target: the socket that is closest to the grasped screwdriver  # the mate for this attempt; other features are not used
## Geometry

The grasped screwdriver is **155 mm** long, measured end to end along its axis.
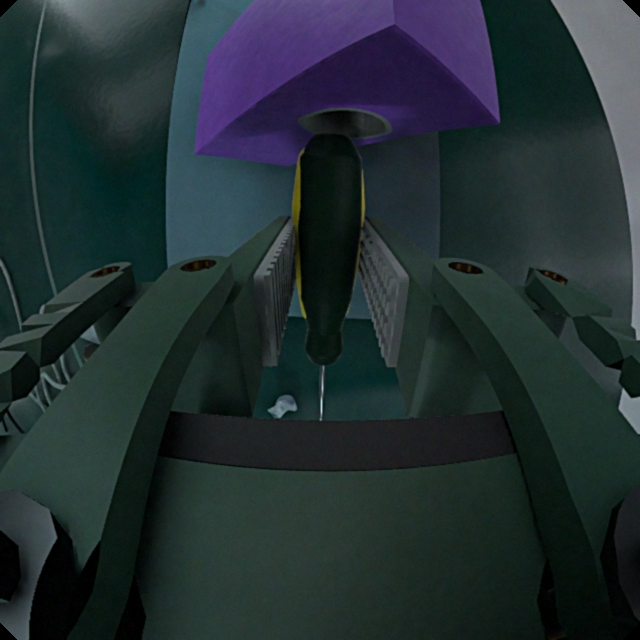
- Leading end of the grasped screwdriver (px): (331, 133)

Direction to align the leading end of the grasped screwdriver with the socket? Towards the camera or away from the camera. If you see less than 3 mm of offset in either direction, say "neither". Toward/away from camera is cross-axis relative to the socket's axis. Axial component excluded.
Towards

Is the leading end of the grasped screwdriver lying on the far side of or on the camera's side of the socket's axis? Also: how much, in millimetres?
4.3 mm to the far side

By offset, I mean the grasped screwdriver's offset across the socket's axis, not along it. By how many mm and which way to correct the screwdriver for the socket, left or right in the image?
5.1 mm right

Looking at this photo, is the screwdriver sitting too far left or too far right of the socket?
It's sitting too far left.
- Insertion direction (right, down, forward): [0.04, -0.97, -0.26]
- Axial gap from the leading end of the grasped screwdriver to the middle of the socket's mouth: 1.8 mm
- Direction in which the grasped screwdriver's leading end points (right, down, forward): [0.03, -0.91, -0.41]

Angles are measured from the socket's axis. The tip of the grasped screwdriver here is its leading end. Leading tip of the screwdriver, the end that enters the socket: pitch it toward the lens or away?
Away

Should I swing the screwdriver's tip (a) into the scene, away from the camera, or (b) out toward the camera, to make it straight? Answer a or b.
a
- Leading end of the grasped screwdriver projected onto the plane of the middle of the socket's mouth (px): (331, 129)
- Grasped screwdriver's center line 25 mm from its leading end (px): (328, 199)
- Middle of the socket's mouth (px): (345, 125)
